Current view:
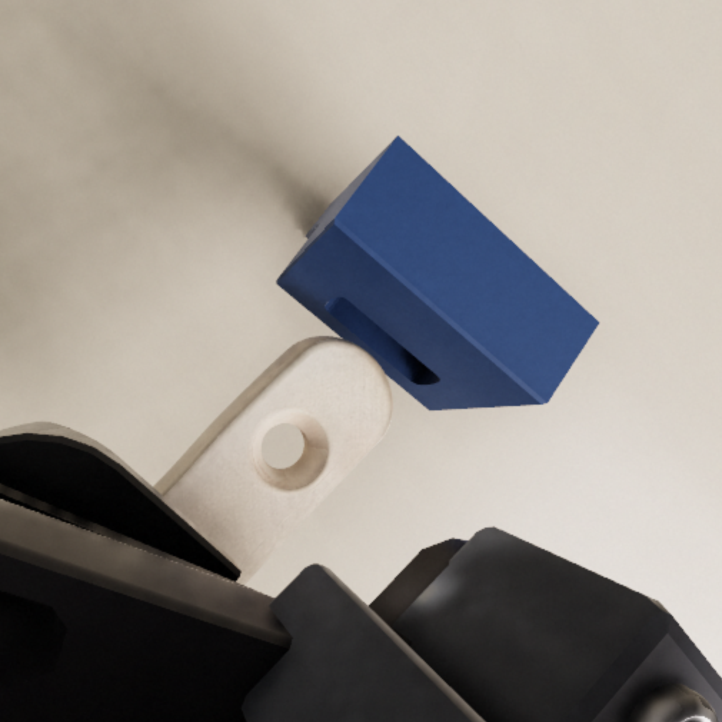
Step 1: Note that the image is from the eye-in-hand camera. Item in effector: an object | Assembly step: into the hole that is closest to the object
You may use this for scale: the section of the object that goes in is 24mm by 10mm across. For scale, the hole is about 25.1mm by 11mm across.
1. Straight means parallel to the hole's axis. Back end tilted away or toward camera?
away

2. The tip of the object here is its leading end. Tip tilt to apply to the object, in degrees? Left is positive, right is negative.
+9°

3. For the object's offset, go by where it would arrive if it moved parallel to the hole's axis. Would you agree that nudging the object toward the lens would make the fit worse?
No

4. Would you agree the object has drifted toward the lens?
No
